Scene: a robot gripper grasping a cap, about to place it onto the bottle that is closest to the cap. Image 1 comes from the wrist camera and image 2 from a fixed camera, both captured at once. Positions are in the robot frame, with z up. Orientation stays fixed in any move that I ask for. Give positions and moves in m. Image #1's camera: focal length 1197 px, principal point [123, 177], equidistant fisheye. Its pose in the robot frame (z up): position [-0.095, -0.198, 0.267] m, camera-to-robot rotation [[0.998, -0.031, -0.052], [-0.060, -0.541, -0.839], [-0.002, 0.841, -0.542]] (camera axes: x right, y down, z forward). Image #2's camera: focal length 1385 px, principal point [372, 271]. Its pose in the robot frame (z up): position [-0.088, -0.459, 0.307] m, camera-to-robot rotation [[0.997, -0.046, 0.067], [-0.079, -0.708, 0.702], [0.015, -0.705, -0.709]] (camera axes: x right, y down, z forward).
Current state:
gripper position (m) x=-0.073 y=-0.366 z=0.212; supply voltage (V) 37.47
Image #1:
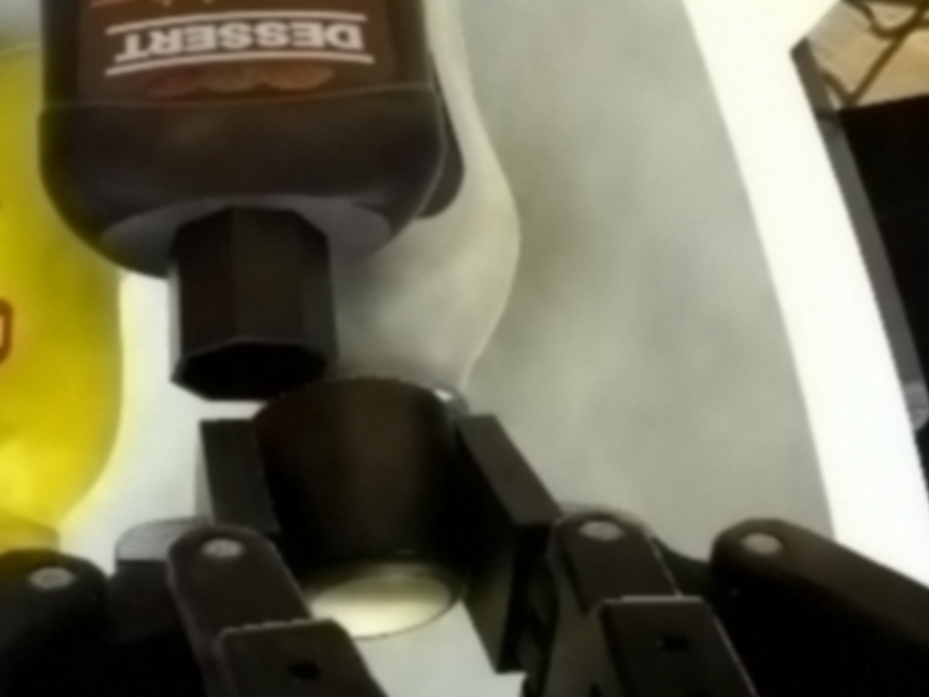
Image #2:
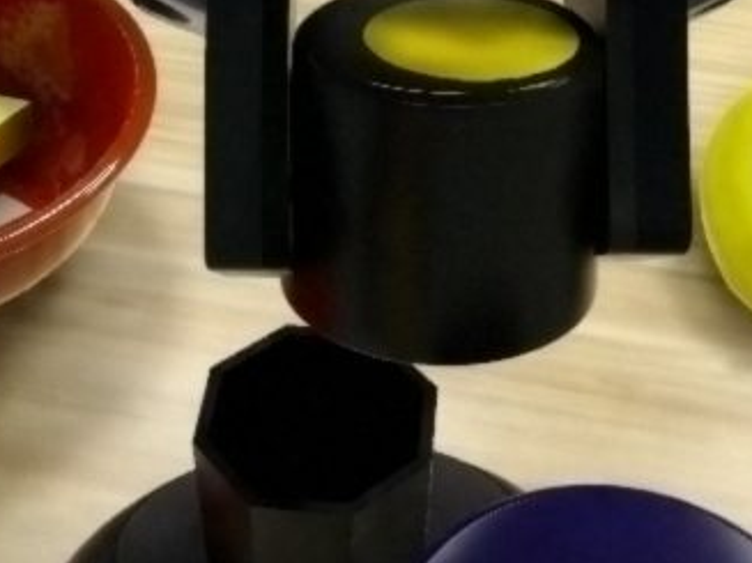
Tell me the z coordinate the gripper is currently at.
0.212

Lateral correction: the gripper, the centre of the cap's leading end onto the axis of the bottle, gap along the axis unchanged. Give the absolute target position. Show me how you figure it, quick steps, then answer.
Now at x=-0.073 y=-0.366 z=0.212
Move by x=-0.013 y=-0.006 z=0.000
x: -0.073 - 0.013 = -0.086
y: -0.366 - 0.006 = -0.372
z: 0.212 + 0.000 = 0.212
So: x=-0.086 y=-0.372 z=0.212
